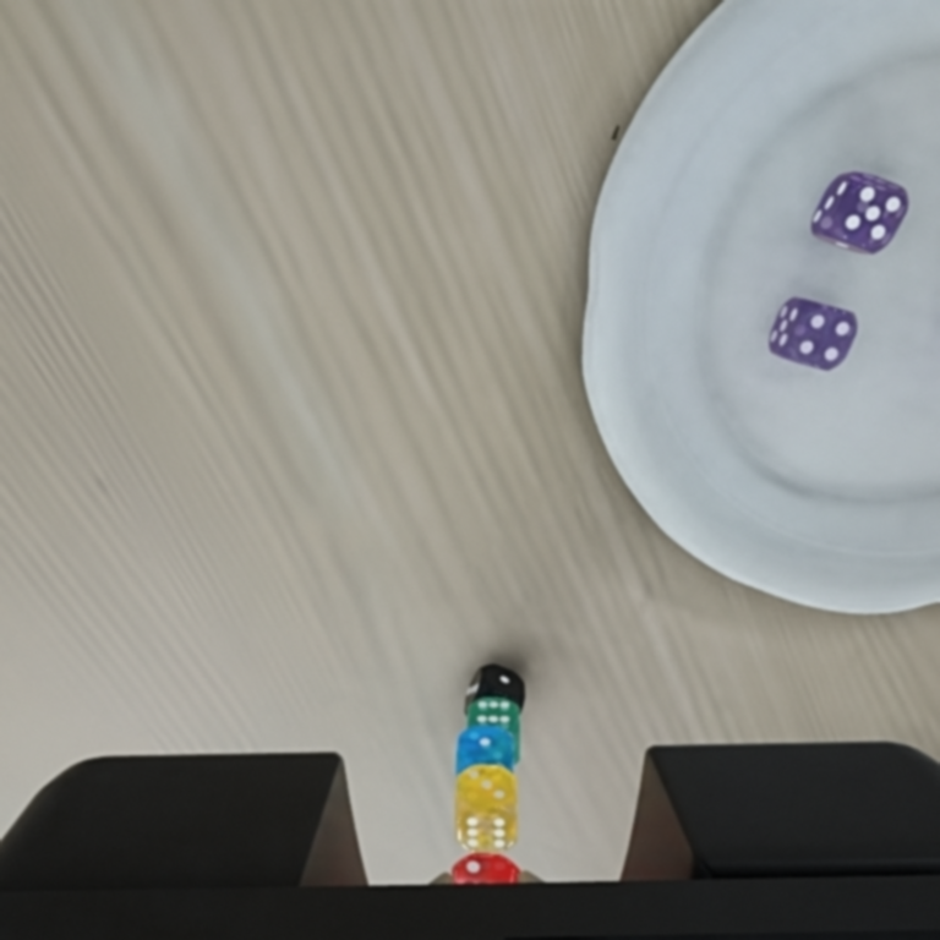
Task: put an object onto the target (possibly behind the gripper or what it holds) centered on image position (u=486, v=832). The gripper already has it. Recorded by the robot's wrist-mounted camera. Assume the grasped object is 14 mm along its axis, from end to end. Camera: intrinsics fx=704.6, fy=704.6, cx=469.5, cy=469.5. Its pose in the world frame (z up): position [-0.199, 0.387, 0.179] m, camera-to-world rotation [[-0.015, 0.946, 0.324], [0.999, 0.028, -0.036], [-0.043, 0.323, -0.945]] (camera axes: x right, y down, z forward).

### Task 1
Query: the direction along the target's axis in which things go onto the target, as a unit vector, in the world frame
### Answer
[0.00, 0.00, -1.00]

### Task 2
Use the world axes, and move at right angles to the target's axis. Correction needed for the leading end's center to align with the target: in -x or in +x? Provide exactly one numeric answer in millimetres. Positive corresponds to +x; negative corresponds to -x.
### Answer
-0.7

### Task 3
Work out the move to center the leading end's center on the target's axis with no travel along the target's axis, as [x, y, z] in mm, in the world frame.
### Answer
[-0.7, 0.1, 0.0]

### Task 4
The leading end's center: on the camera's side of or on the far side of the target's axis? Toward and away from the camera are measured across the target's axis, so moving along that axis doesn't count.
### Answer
far side

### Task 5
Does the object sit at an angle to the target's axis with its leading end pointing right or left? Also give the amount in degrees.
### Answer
3 degrees left

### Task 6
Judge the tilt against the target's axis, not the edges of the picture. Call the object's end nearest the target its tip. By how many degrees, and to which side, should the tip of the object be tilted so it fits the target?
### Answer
3° to the right

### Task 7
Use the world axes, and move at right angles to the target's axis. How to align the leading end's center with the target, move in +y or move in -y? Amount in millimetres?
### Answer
0.1 mm +y

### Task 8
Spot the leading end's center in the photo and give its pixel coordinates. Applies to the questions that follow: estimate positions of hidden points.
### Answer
(484, 875)

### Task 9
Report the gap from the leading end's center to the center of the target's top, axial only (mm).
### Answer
10.2

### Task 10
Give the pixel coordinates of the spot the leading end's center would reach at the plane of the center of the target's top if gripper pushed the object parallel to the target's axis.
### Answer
(485, 835)

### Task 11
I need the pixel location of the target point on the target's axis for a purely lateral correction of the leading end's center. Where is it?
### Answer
(485, 872)
